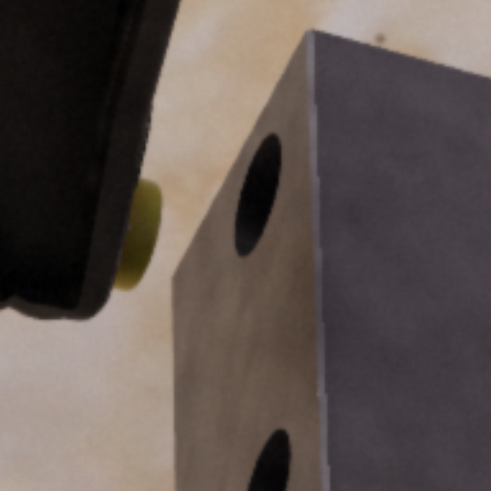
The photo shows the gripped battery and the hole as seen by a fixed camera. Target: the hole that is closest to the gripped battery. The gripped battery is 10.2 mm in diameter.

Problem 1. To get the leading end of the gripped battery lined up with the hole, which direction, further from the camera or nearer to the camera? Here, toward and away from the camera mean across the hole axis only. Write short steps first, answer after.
Leading end at (147, 238), hole at (257, 195)
Gap along the axis ≈ 9.7 mm
Pushed straight in, it lands at (249, 266)
Its miss has a component of 10.1 px nearer to the camera
Scale that way ≈ 3.05 px/mm
Offset = 10.1 / 3.05 = 3.3 mm
Answer: further

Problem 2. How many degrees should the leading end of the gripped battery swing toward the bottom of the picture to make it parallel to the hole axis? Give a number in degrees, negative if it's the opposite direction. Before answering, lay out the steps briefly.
Leading end at (147, 238)
10 mm back along its center line: (41, 210)
If it were straight, that would be at (41, 210)
The difference has a component of 0.3 px toward the bottom of the picture
At about 11.37 px/mm, that's 0.3 / 11.37 = 0.0 mm
Its back end leans asin(0.0 / 10) = 0° that way
Answer: 0

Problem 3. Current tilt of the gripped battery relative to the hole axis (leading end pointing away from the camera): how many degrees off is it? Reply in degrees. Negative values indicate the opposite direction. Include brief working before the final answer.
If it were straight, the gripped battery would be seen about 75° from end-on
It's seen about 75° from end-on
Its back end leans 75 - 75 = 0°
Answer: 0
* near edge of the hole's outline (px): (274, 199)
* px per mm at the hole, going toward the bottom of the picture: 11.2
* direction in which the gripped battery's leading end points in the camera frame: [0.94, 0.26, 0.23]
